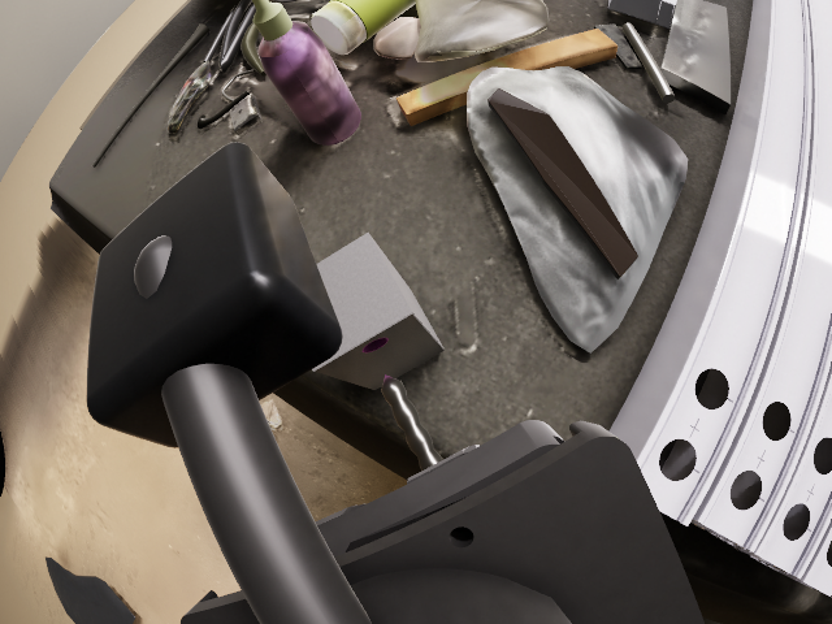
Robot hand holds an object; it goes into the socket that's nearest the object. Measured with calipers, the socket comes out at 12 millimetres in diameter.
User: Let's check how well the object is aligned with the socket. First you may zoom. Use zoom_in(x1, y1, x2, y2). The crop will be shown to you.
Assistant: zoom_in(300, 310, 460, 470)
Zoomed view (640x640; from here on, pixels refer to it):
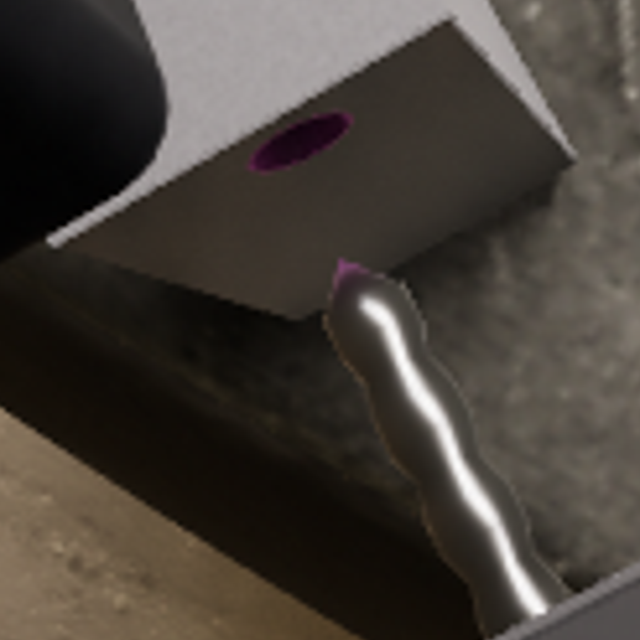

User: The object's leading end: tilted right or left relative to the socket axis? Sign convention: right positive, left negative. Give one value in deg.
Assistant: 0.0
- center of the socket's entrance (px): (300, 142)
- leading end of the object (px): (340, 258)
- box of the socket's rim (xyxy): [252, 114, 347, 170]
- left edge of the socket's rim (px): (251, 166)
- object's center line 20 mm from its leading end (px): (423, 420)
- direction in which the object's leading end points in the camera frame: [-0.46, -0.81, 0.36]
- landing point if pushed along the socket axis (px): (285, 150)
